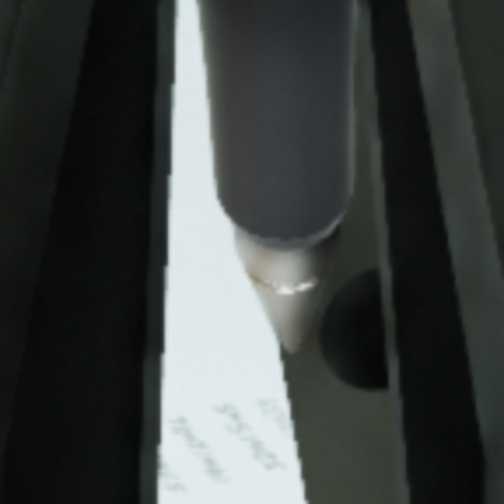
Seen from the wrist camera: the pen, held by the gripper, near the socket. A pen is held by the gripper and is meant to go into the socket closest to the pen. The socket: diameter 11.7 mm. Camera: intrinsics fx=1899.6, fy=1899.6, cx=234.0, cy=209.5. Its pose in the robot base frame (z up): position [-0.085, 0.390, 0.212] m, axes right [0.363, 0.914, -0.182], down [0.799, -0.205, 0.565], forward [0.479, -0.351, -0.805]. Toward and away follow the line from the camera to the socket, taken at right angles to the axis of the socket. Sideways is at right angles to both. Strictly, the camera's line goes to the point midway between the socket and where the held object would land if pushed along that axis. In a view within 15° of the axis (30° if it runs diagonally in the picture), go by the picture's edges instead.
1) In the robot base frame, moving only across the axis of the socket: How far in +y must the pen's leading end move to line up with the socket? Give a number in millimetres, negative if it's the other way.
8
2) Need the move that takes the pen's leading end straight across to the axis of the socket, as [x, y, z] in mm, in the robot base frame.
[-0.5, 7.9, -1.0]
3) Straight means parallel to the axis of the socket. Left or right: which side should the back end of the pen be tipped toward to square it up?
Left
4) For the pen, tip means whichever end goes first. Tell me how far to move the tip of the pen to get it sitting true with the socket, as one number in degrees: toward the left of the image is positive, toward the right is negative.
-20.0°
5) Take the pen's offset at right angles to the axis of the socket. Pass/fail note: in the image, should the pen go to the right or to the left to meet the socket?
To the right
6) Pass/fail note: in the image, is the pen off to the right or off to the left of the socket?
Off to the left
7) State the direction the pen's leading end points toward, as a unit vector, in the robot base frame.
[0.86, -0.36, -0.35]
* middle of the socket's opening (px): [382, 327]
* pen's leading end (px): [291, 348]
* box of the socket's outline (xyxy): [319, 265, 447, 390]
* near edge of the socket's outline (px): [423, 370]
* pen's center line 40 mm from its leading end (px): [278, 57]
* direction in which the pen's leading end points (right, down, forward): [0.05, 0.56, 0.82]
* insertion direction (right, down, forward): [0.41, 0.45, 0.80]
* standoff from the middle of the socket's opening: 1 mm
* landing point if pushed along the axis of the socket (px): [298, 355]
